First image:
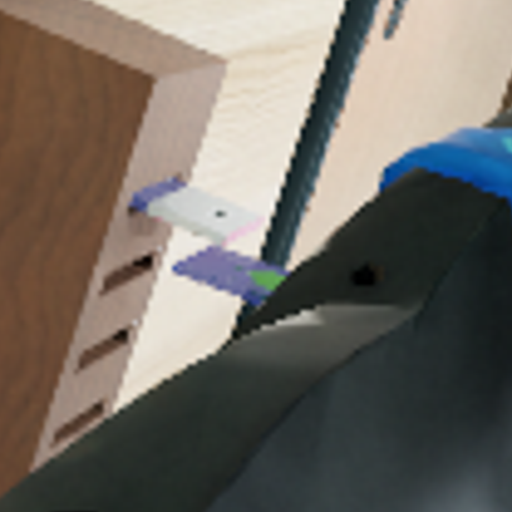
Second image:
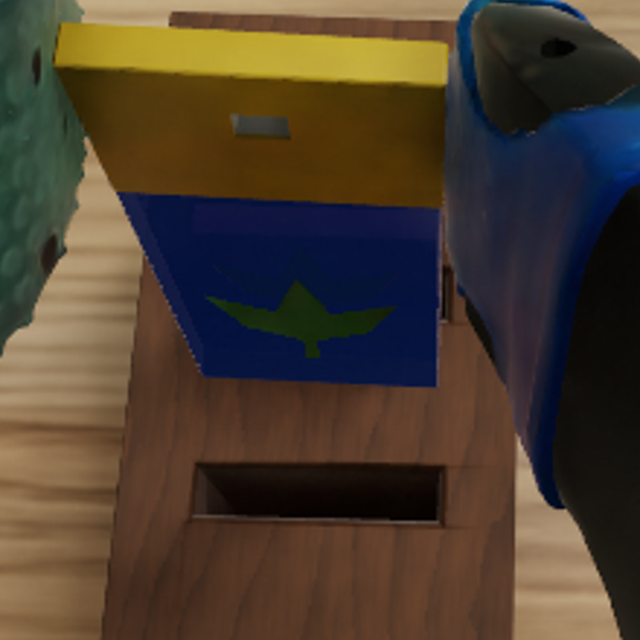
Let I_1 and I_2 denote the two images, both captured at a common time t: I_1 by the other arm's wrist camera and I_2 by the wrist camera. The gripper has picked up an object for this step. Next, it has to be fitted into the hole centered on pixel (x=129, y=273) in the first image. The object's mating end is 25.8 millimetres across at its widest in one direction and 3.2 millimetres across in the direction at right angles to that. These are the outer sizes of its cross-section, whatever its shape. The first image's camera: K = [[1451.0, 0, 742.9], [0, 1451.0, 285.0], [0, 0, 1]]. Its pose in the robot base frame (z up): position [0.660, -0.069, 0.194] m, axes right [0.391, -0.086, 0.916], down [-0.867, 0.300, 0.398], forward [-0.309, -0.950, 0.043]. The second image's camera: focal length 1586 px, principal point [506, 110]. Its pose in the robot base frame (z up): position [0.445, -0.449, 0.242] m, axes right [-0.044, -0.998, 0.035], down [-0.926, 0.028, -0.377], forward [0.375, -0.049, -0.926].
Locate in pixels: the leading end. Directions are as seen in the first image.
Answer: [192, 257]

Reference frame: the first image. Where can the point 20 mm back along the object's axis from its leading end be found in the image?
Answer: [261, 282]

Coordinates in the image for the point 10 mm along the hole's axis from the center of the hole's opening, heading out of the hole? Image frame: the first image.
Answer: [163, 287]

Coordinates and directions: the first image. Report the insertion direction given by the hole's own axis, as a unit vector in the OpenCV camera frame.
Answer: [-0.92, -0.40, -0.04]

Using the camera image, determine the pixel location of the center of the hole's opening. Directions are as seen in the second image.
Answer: [317, 493]

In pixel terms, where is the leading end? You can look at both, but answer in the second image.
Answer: [321, 369]

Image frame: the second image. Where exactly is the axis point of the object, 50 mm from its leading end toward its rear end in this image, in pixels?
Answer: [283, 198]

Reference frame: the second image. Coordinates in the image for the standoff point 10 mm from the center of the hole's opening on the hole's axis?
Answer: [310, 479]

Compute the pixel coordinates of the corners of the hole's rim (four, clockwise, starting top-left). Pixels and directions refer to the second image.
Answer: [193, 461], [443, 468], [441, 525], [188, 518]

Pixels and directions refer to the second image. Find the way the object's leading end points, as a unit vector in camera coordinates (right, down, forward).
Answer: [-0.04, 0.42, 0.90]

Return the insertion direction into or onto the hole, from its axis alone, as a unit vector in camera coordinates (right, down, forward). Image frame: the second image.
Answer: [-0.04, 0.38, 0.93]

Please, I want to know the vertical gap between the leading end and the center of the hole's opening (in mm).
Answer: 15 mm

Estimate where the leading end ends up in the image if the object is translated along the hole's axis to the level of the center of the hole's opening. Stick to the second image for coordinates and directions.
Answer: [330, 397]

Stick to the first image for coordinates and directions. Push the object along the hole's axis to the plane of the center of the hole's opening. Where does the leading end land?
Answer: [142, 236]

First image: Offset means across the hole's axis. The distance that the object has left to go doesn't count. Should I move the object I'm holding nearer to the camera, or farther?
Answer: I should move it farther.

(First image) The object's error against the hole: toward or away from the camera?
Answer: Toward

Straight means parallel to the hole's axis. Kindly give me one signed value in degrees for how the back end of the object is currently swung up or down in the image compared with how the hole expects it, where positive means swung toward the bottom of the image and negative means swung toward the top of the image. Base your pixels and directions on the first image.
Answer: -3°

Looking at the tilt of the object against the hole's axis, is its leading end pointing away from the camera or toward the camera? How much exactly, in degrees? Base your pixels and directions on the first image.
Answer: away, 1°

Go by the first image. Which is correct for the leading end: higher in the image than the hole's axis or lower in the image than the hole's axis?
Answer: higher

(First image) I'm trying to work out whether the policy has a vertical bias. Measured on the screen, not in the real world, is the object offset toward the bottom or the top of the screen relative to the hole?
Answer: Top

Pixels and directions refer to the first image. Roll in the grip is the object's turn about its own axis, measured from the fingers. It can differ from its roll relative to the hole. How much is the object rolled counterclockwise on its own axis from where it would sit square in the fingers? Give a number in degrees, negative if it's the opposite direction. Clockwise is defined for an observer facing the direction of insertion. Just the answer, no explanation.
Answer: -1

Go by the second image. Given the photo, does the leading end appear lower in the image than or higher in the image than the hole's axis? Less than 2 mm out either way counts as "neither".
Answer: higher

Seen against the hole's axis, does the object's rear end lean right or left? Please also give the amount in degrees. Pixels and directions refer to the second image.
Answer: right, 1°
